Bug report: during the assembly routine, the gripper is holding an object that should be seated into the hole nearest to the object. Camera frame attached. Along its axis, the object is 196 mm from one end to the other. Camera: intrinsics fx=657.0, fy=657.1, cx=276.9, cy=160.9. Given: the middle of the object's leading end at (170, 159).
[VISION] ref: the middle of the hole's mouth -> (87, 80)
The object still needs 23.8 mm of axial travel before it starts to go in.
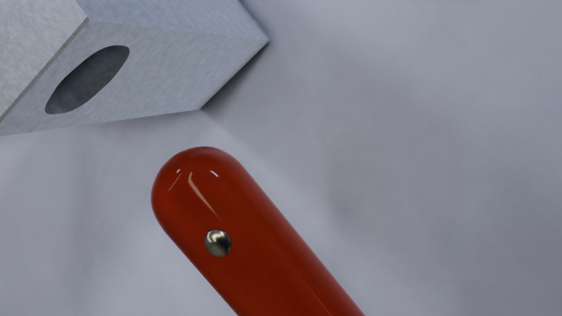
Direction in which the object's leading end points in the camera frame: [-0.65, -0.76, 0.03]
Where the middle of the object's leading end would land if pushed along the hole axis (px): (90, 57)
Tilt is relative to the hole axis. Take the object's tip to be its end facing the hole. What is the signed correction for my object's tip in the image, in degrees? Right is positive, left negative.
2°
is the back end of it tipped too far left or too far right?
right
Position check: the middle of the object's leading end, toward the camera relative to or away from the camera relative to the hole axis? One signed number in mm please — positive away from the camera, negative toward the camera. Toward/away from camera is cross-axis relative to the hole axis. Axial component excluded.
-8.1
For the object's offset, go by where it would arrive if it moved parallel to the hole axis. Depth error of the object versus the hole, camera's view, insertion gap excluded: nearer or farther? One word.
nearer
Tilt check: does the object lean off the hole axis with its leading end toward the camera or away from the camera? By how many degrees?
Toward, 5°
